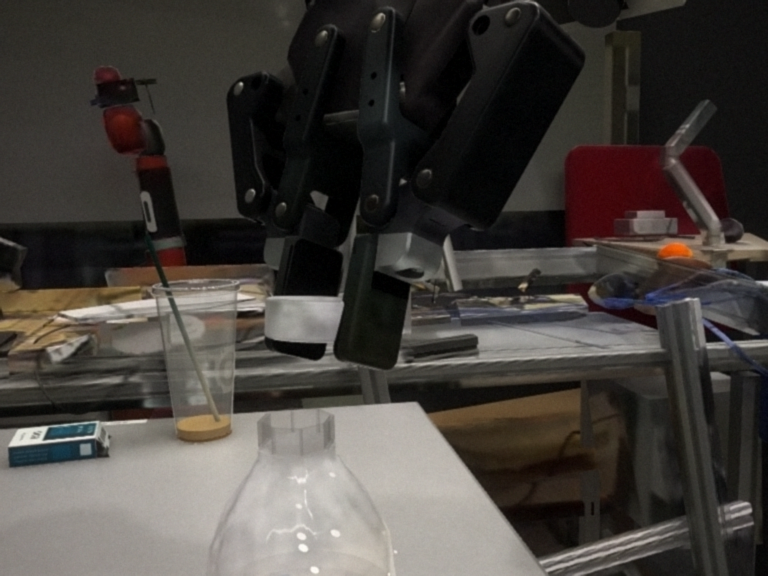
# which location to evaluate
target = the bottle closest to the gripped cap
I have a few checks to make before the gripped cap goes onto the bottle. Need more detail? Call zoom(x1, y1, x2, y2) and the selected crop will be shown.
zoom(250, 260, 470, 480)
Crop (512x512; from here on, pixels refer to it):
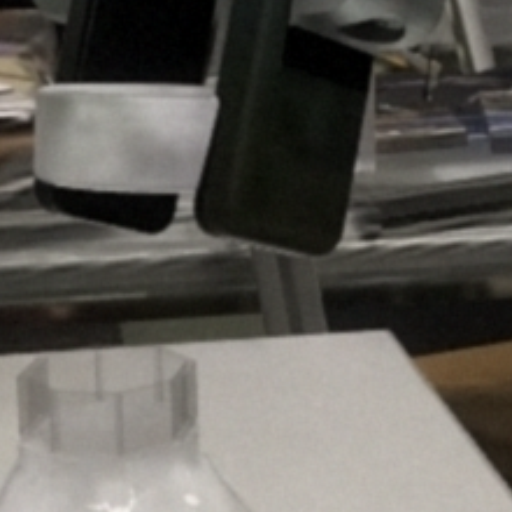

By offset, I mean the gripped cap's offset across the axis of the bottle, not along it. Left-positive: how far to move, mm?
6.4 mm

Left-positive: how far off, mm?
-6.4 mm

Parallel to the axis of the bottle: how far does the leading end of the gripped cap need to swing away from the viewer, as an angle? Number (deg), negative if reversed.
+5

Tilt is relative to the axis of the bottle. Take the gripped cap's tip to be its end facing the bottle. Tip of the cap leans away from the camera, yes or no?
No

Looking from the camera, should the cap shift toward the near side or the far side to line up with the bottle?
Far side

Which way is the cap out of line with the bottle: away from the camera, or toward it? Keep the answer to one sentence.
It is out of line toward the camera.

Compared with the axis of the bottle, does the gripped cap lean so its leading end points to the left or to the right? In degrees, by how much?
Left, 4°

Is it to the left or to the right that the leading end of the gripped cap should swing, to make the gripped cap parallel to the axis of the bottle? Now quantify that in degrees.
Right, 4°
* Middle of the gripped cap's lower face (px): [147, 180]
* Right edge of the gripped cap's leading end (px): [260, 182]
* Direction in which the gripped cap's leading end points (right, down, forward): [-0.03, 1.00, 0.03]
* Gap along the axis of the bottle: 26.8 mm
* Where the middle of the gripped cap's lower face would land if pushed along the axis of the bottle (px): [154, 379]
